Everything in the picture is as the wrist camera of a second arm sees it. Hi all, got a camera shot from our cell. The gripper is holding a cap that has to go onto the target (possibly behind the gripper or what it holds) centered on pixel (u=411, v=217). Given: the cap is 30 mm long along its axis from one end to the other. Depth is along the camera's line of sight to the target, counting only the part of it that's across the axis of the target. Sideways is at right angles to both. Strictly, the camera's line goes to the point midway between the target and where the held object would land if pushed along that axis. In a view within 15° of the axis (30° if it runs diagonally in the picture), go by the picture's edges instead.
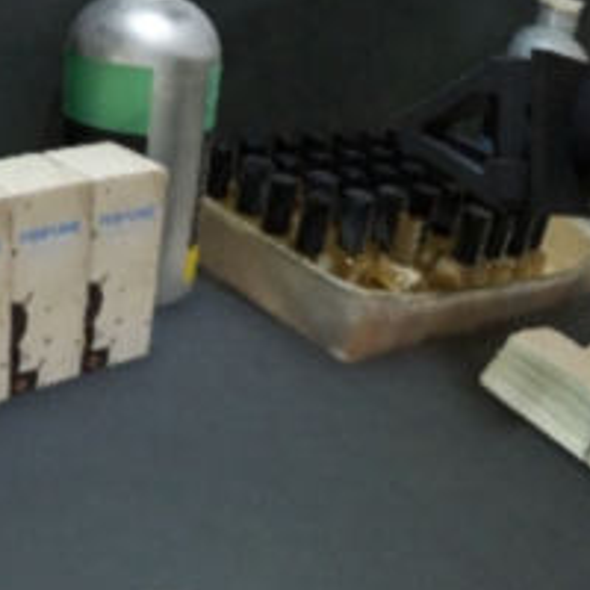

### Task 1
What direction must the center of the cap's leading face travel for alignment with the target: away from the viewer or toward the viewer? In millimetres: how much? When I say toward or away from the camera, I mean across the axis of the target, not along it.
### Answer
Can't tell exactly from this view: somewhere between 9.0 mm toward and 11.0 mm away. A closer look or another angle would help.
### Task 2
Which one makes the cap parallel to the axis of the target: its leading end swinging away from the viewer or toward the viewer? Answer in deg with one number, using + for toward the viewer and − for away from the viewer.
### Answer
-7
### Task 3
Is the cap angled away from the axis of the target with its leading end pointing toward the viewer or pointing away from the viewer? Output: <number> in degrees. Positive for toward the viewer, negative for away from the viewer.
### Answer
7
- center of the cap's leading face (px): [424, 162]
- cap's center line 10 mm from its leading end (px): [428, 143]
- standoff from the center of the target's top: 29.4 mm
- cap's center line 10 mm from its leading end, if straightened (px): [429, 143]
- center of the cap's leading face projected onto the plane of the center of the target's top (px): [411, 217]
